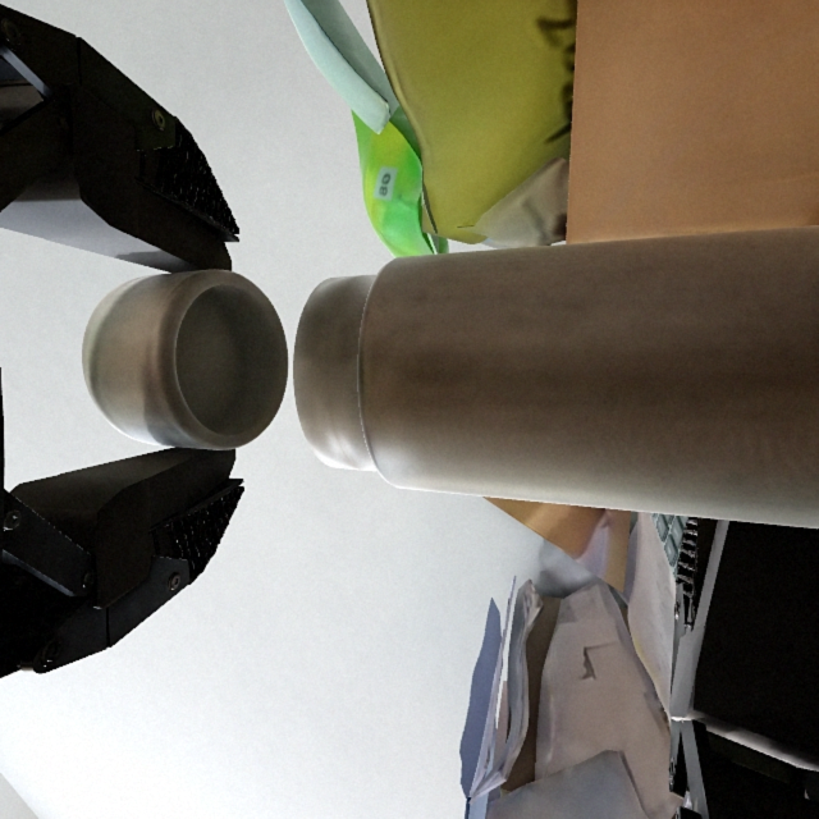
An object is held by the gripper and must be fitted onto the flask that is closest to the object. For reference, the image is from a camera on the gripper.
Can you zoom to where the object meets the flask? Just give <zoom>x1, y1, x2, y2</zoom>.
<zoom>90, 130, 490, 530</zoom>
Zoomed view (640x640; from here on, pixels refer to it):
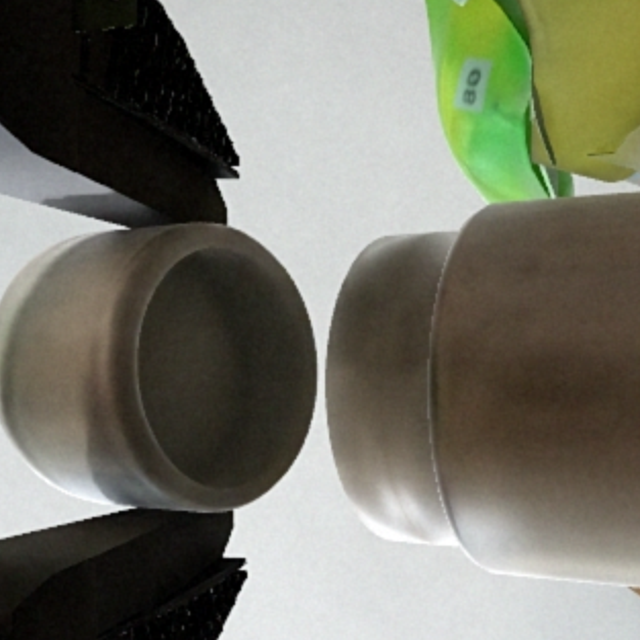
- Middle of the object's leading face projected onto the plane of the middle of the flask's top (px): (434, 368)
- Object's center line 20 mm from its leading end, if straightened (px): (164, 370)
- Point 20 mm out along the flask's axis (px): (310, 390)
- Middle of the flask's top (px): (405, 390)
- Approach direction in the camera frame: [0.95, 0.03, -0.32]
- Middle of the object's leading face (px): (237, 370)

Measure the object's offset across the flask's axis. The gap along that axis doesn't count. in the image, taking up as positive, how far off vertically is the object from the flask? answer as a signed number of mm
+4.1 mm
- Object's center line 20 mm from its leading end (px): (166, 369)

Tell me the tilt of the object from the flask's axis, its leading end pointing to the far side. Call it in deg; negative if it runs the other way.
-2

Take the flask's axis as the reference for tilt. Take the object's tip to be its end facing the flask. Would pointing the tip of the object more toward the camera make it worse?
Yes
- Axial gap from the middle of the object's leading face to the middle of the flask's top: 47.2 mm

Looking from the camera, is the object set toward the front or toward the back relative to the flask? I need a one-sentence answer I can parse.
It is set toward the back.

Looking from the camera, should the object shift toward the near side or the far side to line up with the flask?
Near side
